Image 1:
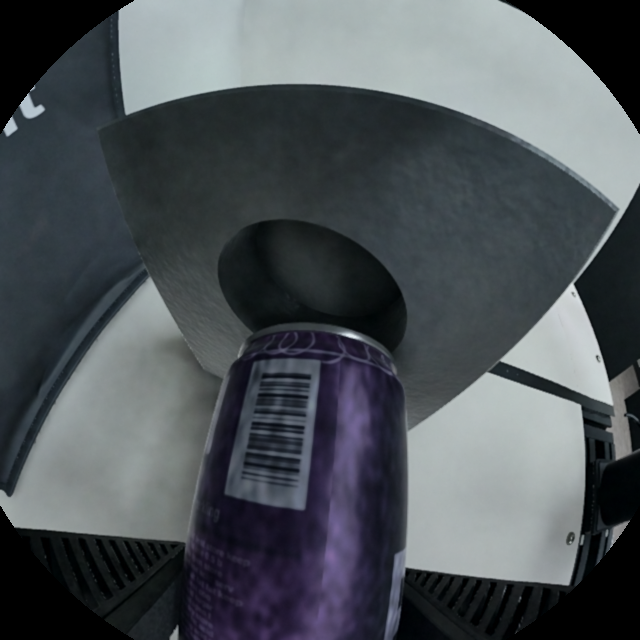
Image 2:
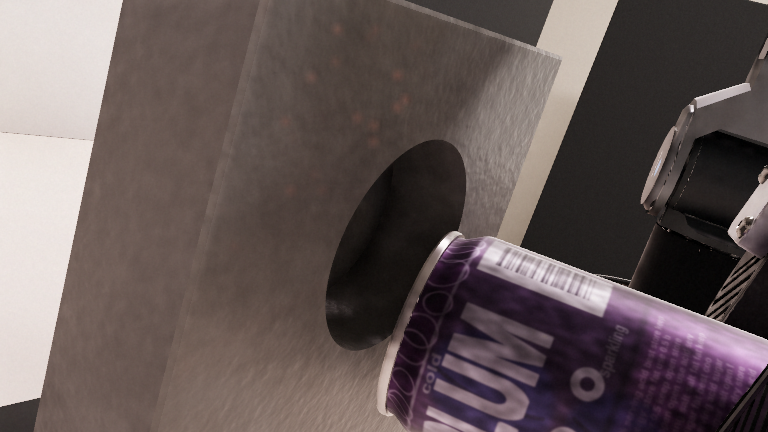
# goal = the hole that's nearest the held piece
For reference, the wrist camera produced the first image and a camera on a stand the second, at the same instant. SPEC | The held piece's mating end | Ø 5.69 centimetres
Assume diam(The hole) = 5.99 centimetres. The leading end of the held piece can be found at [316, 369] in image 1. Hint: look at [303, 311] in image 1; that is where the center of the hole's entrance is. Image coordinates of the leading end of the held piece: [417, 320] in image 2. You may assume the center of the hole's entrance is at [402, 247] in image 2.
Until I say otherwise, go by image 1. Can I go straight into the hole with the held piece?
Not yet. Swing the held piece's tail end 12.6° to the left and 4.1° further from the camera, pivoting on its leading end. Shift the held piece 11.0 mm to the left and 17.4 mm nearer to the camera. Then slide it straight in.
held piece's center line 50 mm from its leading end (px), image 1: [299, 524]
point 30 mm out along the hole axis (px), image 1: [259, 401]
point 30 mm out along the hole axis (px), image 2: [501, 299]
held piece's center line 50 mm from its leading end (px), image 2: [596, 395]
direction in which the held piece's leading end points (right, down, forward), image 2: [-0.89, -0.34, 0.29]
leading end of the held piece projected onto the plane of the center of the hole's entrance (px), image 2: [395, 307]
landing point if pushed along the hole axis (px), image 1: [323, 352]
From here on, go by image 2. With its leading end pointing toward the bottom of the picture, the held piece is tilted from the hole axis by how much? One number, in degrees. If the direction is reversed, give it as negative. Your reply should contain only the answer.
6.3
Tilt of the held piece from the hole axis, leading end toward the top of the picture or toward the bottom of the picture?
down
